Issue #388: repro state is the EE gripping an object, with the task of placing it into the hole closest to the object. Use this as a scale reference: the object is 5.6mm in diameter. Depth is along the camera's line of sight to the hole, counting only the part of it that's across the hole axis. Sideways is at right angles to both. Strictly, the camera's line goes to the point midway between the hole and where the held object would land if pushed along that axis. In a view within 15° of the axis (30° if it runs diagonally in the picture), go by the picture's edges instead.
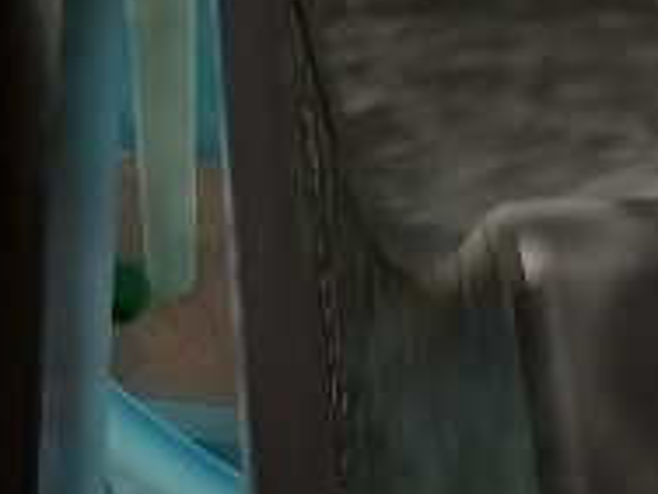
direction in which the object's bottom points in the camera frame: [0.01, 0.47, 0.88]

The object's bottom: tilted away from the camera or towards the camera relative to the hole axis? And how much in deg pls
4.9° away

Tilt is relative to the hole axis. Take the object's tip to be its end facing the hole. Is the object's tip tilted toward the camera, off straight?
No.
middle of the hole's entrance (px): (119, 292)
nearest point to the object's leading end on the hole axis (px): (124, 279)
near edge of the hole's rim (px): (107, 320)
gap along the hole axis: 5.7 mm
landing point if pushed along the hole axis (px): (165, 288)
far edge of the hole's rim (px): (130, 265)

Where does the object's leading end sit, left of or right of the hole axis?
right

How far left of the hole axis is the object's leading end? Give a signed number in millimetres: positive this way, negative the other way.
-4.7

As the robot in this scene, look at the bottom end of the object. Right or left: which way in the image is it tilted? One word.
right
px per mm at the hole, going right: 8.6

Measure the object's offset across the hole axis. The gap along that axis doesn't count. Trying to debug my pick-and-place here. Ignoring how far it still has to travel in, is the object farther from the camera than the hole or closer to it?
Farther

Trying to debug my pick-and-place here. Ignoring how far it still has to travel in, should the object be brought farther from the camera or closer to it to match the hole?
Closer
